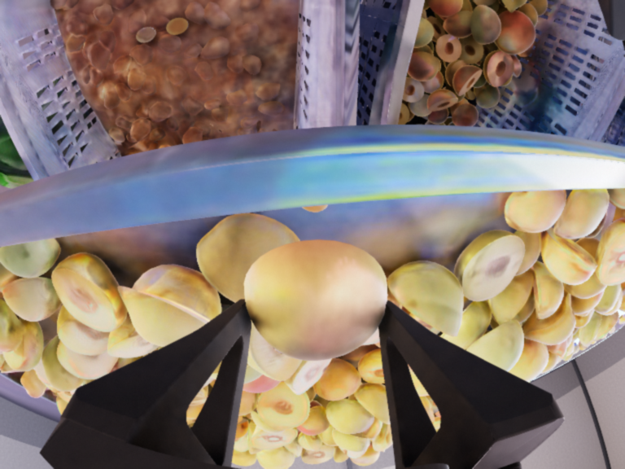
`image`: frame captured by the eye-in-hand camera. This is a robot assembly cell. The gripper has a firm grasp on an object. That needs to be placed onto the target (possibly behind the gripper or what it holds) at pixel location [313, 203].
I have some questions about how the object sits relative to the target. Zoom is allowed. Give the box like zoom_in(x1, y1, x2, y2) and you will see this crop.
zoom_in(190, 140, 470, 420)
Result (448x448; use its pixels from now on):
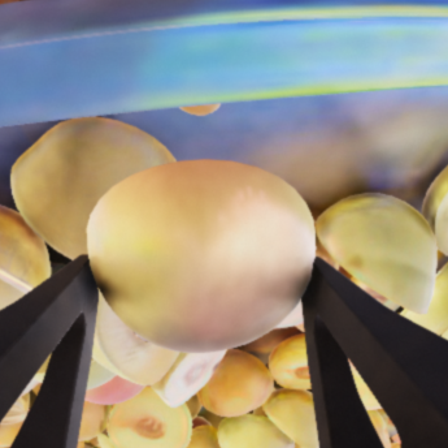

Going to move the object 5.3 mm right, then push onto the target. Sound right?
No. Swing the object's back end 6.4 degrees right and 7.2 degrees away from the camera, pivoting on its leading end. Then make that move, and slide it straight on.

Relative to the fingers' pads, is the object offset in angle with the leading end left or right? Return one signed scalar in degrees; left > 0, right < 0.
0.4

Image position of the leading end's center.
(202, 244)

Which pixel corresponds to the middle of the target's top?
(197, 101)

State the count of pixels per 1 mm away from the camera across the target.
2.4

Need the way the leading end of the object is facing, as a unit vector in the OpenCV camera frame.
[0.01, -0.64, 0.77]

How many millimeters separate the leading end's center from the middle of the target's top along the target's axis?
53.3 mm

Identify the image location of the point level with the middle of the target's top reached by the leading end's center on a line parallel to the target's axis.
(180, 102)

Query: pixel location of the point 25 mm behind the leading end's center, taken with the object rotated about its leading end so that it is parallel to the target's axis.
(217, 340)

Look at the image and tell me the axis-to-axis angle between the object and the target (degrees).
9.6 degrees
